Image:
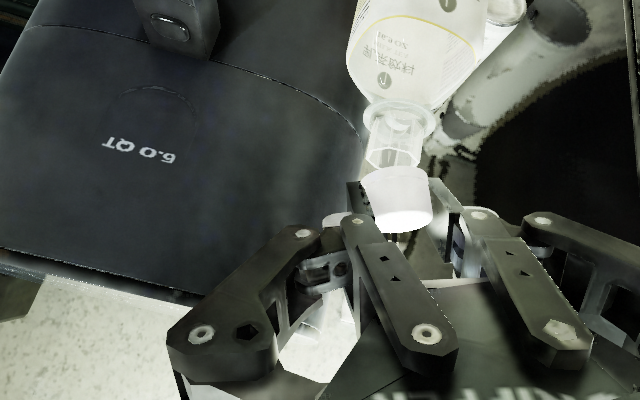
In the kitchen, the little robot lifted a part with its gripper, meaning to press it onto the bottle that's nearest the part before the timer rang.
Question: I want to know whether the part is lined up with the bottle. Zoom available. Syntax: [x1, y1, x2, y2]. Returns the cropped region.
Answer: [360, 130, 470, 240]
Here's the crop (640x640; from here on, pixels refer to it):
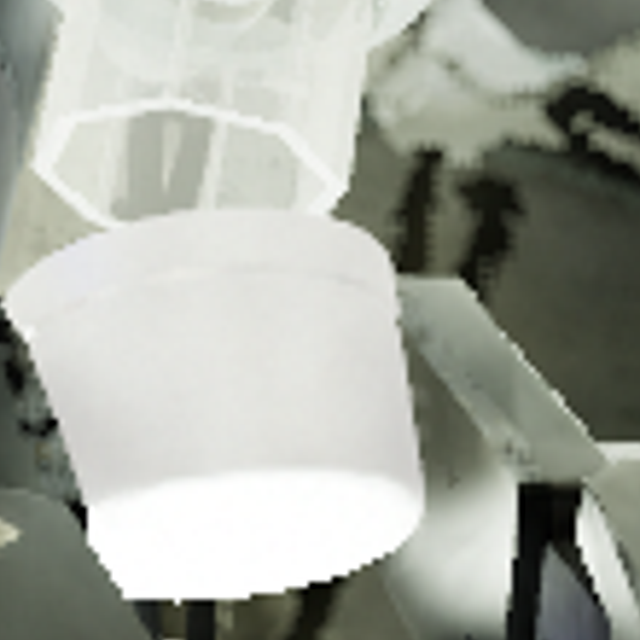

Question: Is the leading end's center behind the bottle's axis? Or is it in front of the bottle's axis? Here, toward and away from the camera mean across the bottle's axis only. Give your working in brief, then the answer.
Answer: Leading end at (192,297), bottle at (185,178)
Gap along the axis ≈ 8.7 mm
Pushed straight on, it lands at (209,195)
Its miss has a component of 12.8 px away from the viewer
Scale that way ≈ 6.1 px/mm
Offset = 12.8 / 6.1 = 2.1 mm
=> Behind

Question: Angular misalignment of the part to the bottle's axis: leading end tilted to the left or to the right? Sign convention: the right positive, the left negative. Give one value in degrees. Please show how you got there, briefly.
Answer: Leading end at (192,297)
10 mm back along its center line: (209,419)
If it were straight, that would be at (172,418)
The difference has a component of 36.1 px to the right
At about 13.77 px/mm, that's 36.1 / 13.77 = 2.6 mm
Its tail end leans asin(2.6 / 10) = 15° that way, so its leading end points to the left
=> -15
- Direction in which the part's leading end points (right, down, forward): [-0.04, -0.92, 0.39]
